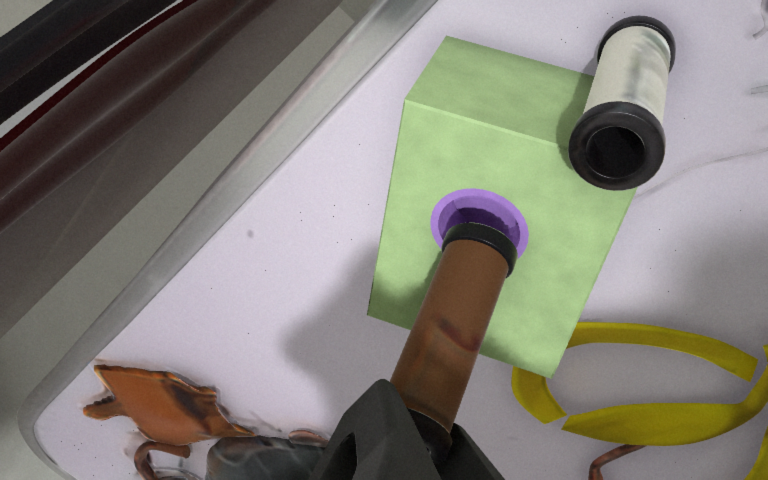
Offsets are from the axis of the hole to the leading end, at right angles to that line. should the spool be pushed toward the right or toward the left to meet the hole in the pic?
toward the left
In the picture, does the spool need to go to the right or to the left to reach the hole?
It needs to go to the left.
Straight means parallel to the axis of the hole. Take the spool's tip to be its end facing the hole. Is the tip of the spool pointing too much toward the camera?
Yes
